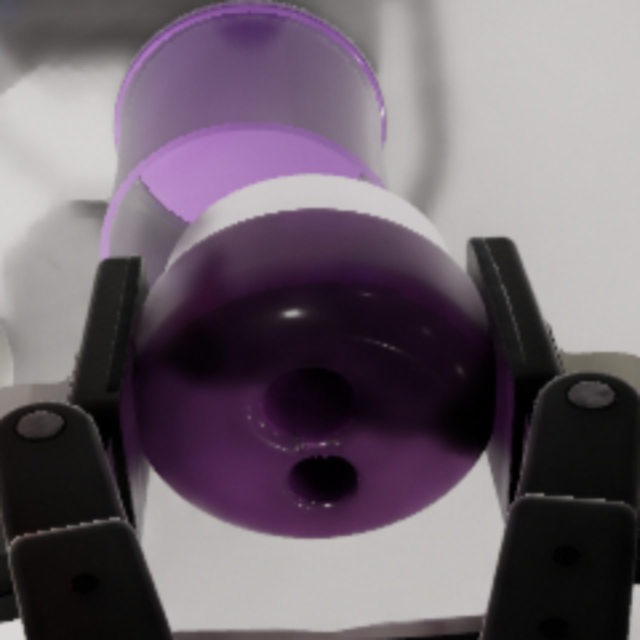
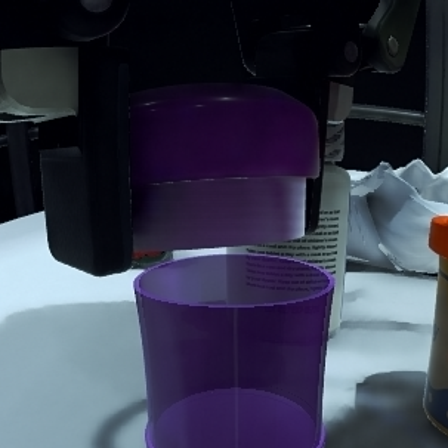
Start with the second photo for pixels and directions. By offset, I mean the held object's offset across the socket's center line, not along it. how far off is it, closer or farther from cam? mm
closer, 5 mm
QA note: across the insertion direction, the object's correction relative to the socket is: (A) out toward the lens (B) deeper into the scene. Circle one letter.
B
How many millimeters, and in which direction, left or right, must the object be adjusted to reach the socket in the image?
6 mm, right
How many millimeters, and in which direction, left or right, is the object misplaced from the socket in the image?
6 mm, left
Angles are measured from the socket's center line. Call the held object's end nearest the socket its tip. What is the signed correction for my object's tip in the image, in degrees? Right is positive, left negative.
-2°
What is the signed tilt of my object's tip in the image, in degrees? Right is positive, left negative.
2°
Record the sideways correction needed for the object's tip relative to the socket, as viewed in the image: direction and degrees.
Left, 2°
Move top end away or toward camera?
toward
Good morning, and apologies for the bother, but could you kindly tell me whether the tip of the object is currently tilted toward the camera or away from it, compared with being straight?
Toward
